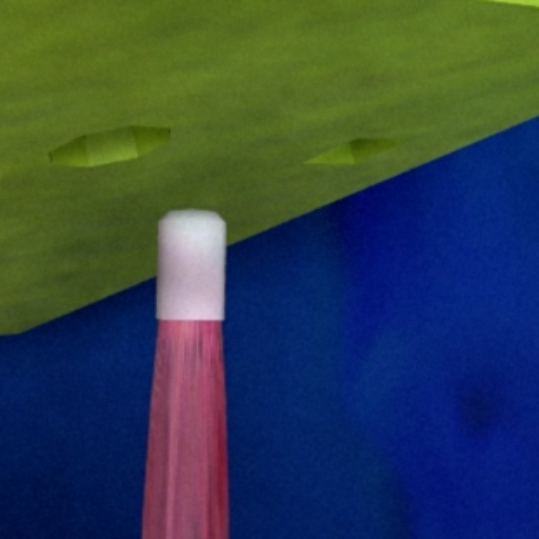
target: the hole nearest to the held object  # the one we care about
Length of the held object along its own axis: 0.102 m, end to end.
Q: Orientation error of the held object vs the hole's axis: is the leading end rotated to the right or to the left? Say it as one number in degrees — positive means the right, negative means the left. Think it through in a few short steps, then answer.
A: Leading end at x=192, y=209
20 mm back along its center line: x=186, y=474
If it were straight, that would be at x=247, y=471
The difference has a component of 60.4 px to the left
At about 13.5 px/mm, that's 60.4 / 13.5 = 4.5 mm
Its back end leans asin(4.5 / 20) = 13° that way, so its leading end points to the right
Final answer: 13

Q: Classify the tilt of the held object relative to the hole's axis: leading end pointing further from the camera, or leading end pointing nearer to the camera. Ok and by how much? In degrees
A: Nearer, 10 degrees

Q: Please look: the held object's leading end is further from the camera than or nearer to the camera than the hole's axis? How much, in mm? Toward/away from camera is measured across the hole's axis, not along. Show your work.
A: Leading end at x=192, y=209, hole at x=110, y=147
Gap along the axis ≈ 5.4 mm
Pushed straight in, it lands at x=178, y=140
Its miss has a component of 7.7 px further from the camera
Scale that way ≈ 3.45 px/mm
Offset = 7.7 / 3.45 = 2.2 mm
Final answer: Further, 2.2 mm

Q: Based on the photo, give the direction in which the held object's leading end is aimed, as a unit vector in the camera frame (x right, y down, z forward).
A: [0.02, -1.00, 0.01]

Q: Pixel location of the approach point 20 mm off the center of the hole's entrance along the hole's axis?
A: x=163, y=410

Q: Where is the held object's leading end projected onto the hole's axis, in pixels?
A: x=124, y=216
